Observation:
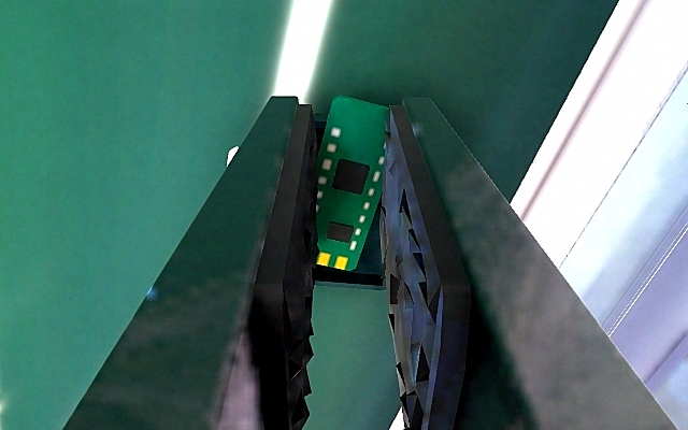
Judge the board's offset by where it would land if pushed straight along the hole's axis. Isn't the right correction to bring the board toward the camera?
No
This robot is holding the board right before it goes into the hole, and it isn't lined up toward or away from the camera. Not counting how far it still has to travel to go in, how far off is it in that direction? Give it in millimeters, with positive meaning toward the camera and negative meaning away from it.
+8 mm
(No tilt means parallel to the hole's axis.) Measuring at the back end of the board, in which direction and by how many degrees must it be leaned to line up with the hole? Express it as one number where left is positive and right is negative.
+7°
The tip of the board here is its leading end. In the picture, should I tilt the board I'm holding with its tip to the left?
No
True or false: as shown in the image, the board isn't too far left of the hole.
False
